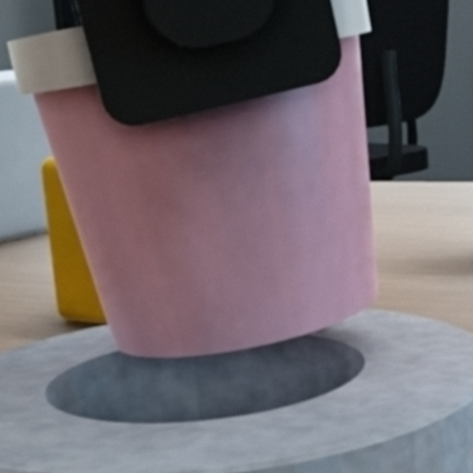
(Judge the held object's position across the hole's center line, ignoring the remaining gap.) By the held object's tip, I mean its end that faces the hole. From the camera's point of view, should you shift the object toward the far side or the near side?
The near side
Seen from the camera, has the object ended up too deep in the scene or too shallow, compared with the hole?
Too deep
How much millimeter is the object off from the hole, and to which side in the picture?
7 mm to the right
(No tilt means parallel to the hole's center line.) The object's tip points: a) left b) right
b
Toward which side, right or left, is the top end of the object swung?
left
